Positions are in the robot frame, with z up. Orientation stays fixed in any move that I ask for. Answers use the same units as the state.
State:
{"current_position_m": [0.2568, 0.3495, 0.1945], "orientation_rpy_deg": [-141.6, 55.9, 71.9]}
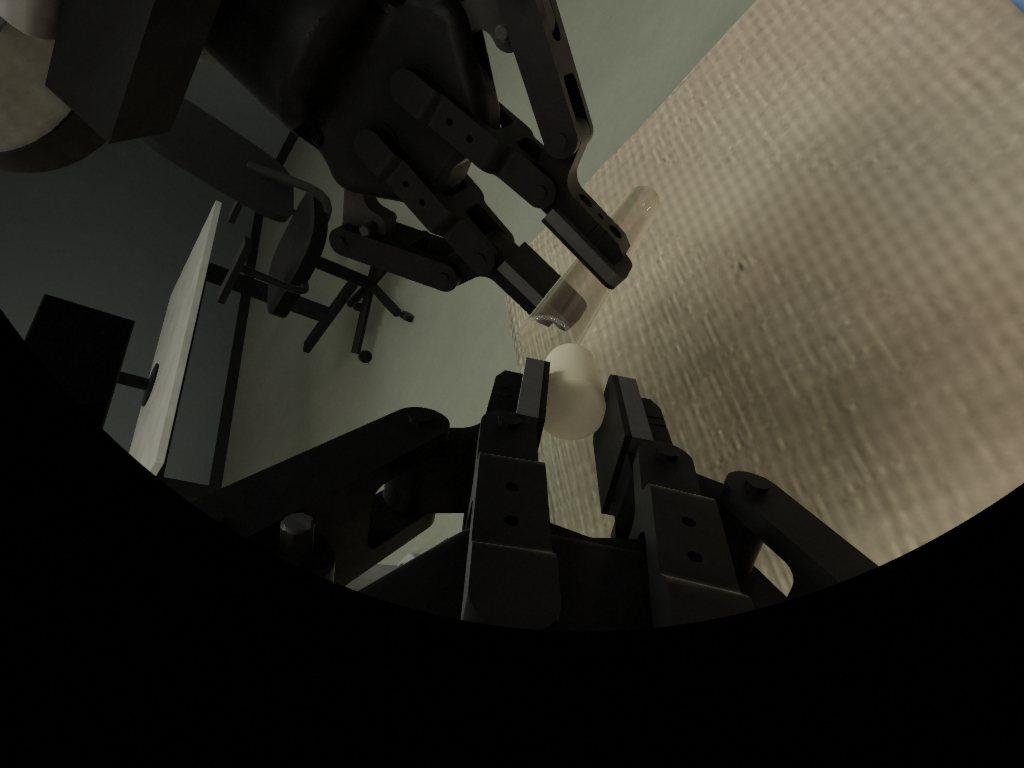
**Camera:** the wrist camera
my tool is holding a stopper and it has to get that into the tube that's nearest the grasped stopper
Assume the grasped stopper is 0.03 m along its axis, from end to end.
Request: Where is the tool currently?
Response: [0.2568, 0.3495, 0.1945]
